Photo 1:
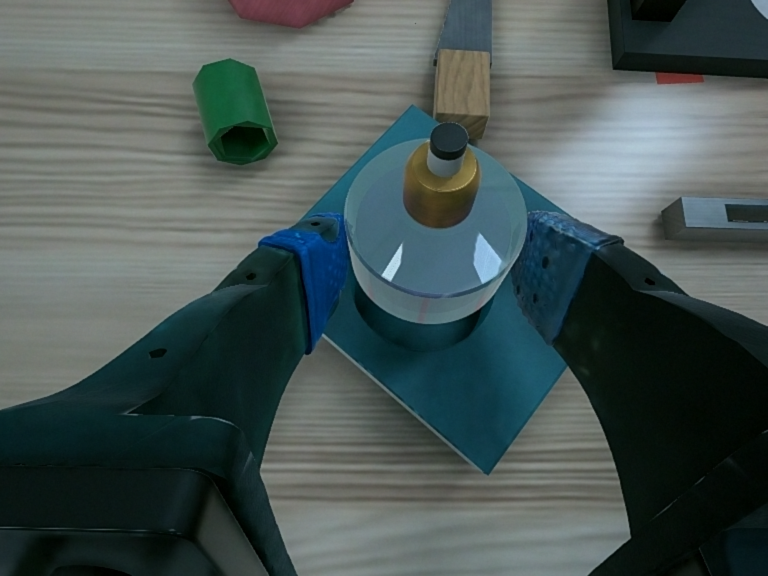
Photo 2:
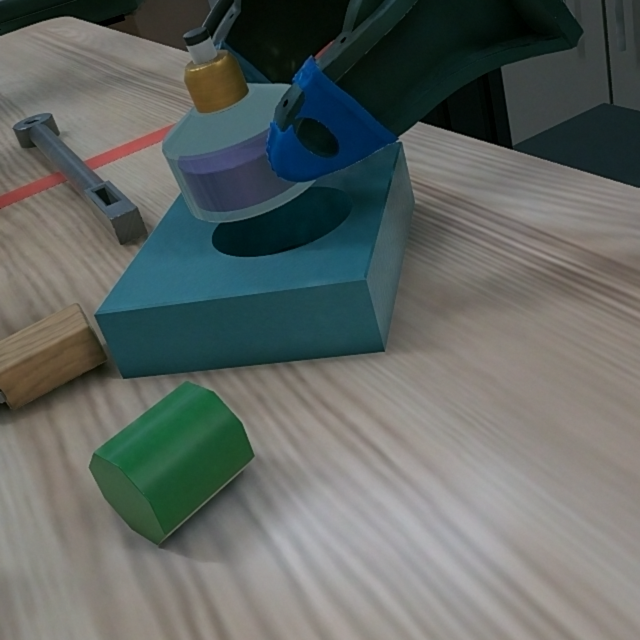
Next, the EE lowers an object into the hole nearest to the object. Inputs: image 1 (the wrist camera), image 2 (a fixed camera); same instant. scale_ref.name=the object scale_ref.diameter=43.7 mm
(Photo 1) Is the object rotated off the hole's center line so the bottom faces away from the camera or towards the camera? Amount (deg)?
Towards, 5 degrees
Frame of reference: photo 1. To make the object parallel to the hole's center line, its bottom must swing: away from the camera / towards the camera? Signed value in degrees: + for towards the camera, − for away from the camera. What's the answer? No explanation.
-5
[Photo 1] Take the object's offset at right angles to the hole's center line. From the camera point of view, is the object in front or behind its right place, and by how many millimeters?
Behind, 3.8 mm
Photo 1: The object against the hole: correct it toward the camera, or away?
toward the camera
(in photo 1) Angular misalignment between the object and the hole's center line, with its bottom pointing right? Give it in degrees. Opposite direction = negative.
2
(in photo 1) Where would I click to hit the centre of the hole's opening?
(422, 277)
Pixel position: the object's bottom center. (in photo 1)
(428, 250)
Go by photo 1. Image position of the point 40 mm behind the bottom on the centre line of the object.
(444, 163)
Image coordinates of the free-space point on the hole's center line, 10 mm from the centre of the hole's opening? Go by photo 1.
(425, 267)
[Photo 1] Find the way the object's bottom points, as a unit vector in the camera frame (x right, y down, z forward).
[0.01, 0.36, 0.93]
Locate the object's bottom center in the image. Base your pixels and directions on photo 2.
(257, 183)
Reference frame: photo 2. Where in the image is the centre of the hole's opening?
(281, 219)
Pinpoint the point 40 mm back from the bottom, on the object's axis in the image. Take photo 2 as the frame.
(205, 59)
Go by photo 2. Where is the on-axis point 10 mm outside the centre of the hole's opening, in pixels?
(272, 190)
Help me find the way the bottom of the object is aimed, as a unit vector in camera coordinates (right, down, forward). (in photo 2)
[0.32, 0.78, 0.54]
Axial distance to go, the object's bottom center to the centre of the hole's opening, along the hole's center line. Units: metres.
0.0138 m
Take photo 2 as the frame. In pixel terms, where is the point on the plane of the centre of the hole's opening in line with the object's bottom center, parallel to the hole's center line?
(270, 224)
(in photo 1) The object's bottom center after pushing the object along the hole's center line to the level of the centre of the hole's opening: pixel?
(424, 266)
